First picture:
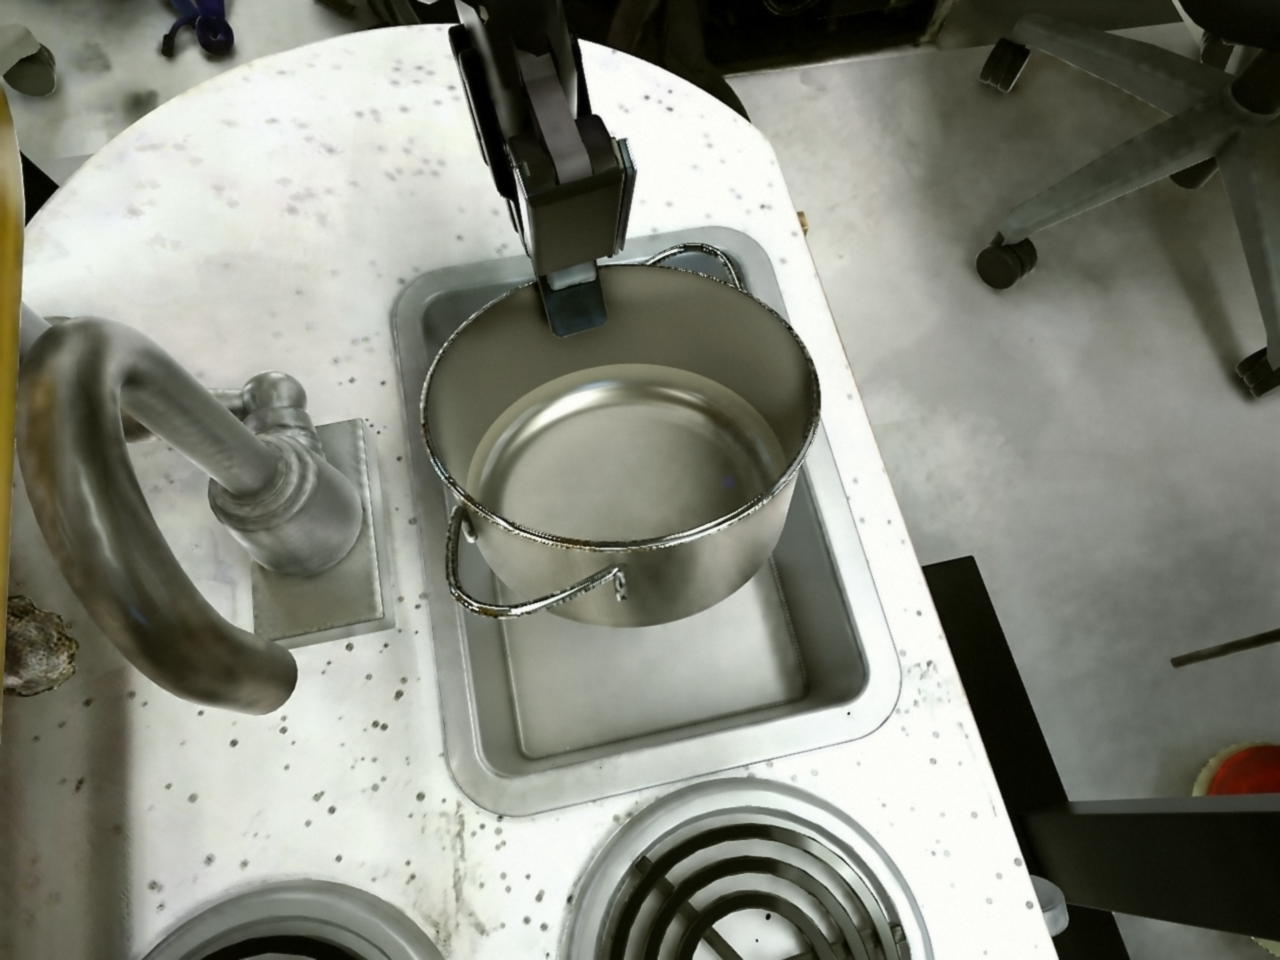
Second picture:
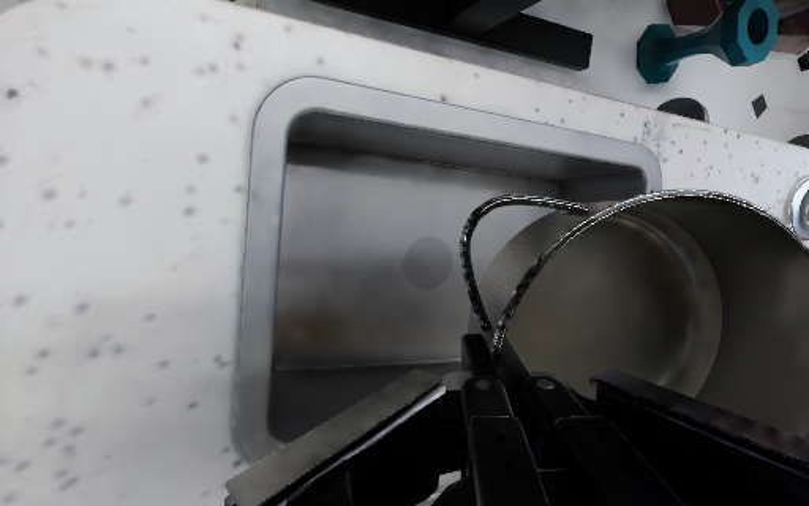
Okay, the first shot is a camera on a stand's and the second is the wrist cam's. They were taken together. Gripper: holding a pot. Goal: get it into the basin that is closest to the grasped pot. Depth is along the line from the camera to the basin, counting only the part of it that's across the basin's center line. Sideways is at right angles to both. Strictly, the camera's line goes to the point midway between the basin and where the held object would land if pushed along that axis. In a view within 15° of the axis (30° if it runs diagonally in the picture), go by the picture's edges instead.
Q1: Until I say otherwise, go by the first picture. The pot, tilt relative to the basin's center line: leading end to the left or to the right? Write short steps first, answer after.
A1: Leading end at [628, 501]
50 mm back along its center line: [621, 410]
If it were straight, that would be at [631, 448]
The difference has a component of 12.2 px to the left
At about 3.03 px/mm, that's 12.2 / 3.03 = 4.0 mm
Its tail end leans asin(4.0 / 50) = 5° that way, so its leading end points to the right
So: Right
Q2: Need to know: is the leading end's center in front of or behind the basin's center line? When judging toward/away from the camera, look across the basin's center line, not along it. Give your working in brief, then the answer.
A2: The first picture: leading end at [628, 501], basin at [625, 480]
The second picture: leading end at [582, 323], basin at [485, 290]
Let g be the gap along the axis, d the offset away from the first picture's camera, and s the offset to the right in the first picture
s ≈ 1.8 mm
In the first picture it looks -7.7 mm out along the axis: 0.37 g + 0.93 d - 0.01 s = -7.7
In the second picture it looks 48.7 mm out along the axis: 0.59 g - 0.8 d - 0.05 s = 48.7
Solving: g = 46.4 mm, d = -26.7 mm
So: In front
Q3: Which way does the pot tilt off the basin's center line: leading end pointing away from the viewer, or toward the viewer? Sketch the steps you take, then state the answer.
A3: If it were straight, the pot would be seen about 20° from end-on
It's seen about 38° from end-on
Its tail end leans 38 - 20 = 18° away from the viewer, so its leading end points toward the viewer
So: Toward
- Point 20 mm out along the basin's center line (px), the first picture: [626, 463]
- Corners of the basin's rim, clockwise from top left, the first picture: [414, 297], [735, 245], [875, 697], [482, 785]
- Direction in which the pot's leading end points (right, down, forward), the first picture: [0.04, 0.63, 0.78]
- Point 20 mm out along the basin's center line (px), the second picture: [507, 300]
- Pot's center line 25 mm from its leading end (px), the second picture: [611, 340]
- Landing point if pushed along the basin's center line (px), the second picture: [522, 299]
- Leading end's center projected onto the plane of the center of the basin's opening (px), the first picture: [626, 538]
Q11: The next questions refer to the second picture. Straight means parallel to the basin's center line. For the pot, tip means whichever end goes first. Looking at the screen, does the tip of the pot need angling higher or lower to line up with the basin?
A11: Lower
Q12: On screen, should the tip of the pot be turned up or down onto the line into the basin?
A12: down
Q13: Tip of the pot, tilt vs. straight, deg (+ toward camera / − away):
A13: -17°
